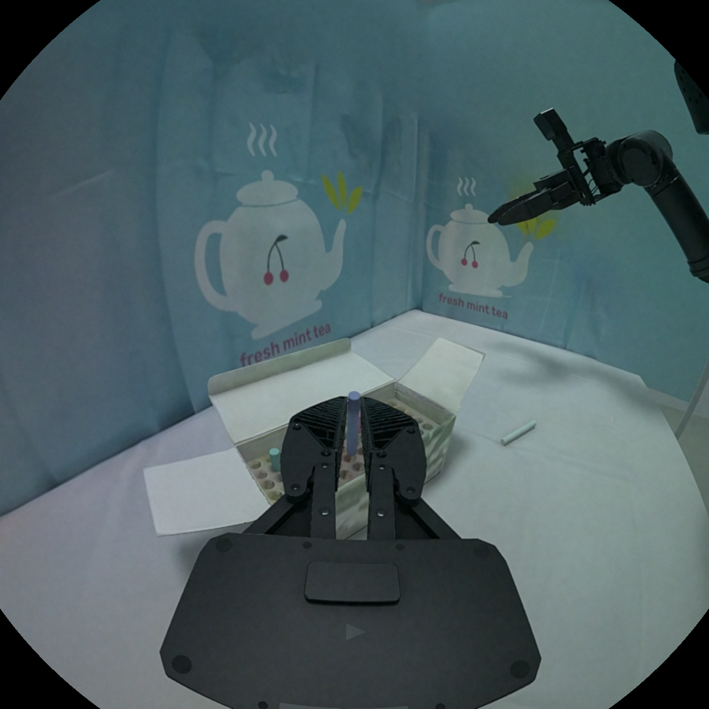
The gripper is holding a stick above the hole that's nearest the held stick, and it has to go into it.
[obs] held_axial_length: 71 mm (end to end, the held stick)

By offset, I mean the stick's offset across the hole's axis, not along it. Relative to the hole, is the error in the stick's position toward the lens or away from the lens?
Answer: Away from the lens
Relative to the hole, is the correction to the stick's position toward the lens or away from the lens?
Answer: Toward the lens
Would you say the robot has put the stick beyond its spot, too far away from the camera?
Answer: Yes
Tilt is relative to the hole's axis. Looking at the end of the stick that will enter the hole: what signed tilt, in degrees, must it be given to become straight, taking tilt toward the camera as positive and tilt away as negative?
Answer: 17°
